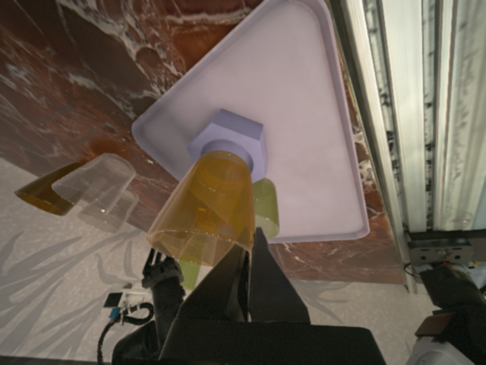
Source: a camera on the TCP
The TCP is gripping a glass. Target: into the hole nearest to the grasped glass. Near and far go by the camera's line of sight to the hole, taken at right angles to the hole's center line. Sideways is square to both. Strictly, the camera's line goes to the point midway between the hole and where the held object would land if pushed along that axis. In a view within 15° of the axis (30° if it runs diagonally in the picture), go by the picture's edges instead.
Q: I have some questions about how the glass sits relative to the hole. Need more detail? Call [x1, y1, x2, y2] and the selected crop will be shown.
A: [150, 80, 360, 290]
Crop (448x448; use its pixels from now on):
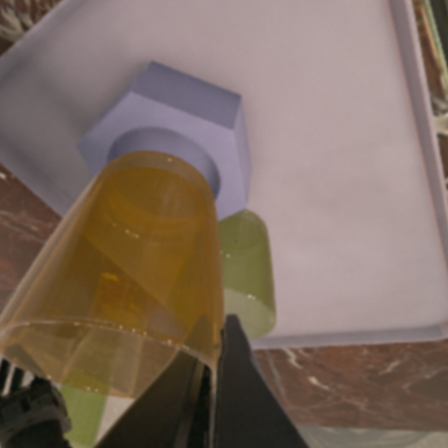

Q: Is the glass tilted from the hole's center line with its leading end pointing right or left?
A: Left

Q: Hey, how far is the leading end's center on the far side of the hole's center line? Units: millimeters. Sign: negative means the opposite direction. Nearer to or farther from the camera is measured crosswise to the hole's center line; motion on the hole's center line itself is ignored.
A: -6
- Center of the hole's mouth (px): (163, 178)
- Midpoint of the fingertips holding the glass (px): (216, 326)
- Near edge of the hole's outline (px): (181, 133)
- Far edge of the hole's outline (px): (148, 212)
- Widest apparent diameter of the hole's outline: 118 px
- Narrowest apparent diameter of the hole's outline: 85 px
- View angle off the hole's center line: 44 degrees
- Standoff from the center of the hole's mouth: 19 mm
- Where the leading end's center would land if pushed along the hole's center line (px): (166, 171)
